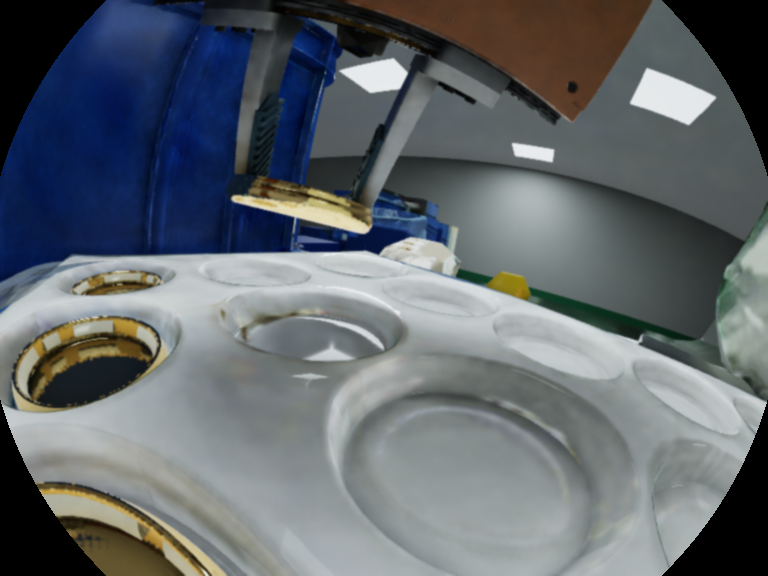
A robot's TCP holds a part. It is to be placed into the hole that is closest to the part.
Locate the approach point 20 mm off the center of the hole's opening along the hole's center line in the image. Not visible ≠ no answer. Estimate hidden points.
(318, 268)
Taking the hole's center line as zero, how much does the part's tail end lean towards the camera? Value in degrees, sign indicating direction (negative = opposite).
-1
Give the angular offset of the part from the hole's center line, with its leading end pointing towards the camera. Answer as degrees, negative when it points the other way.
1
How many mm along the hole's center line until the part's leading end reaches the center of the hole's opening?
40.9 mm
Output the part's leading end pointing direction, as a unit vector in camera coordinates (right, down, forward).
[-0.28, 0.94, 0.18]
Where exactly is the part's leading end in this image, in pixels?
(296, 216)
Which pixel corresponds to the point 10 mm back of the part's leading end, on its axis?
(302, 194)
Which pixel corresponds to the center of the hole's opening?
(313, 311)
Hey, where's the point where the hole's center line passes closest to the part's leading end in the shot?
(324, 219)
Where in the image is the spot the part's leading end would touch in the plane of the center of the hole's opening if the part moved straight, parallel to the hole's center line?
(287, 304)
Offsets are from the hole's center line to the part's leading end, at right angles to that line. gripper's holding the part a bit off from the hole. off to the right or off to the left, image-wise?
to the left
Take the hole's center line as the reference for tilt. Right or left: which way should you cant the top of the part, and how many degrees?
Left, 8 degrees
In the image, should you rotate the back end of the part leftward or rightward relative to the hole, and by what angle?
Leftward, 8°
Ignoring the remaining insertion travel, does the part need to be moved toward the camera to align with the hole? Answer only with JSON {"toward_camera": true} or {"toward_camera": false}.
{"toward_camera": true}
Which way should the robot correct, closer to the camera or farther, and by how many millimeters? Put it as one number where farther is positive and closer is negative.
-7.8 mm
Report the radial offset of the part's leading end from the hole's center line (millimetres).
14.5 mm
